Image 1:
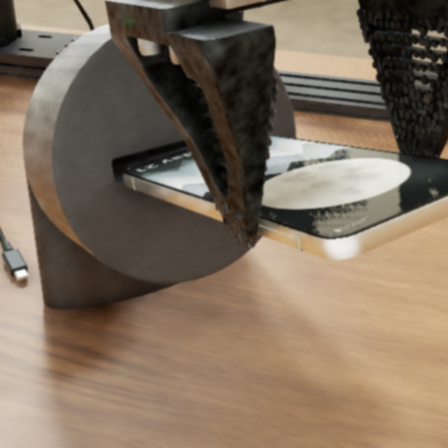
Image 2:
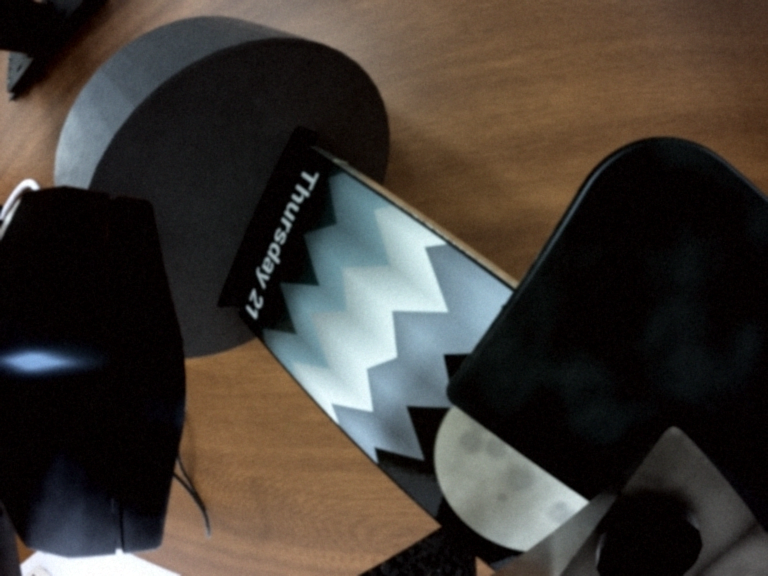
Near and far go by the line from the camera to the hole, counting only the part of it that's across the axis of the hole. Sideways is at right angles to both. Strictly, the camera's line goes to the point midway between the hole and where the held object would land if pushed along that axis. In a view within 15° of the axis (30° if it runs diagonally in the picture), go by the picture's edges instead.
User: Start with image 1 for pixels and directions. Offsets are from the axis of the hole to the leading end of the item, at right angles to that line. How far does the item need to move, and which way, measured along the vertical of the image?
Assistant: 2 mm toward the top
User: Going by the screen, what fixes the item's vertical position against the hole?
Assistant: Bring it higher
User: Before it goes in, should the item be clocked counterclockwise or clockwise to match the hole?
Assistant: clockwise
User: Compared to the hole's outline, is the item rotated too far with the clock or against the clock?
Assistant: against
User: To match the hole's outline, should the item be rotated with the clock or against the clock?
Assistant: with
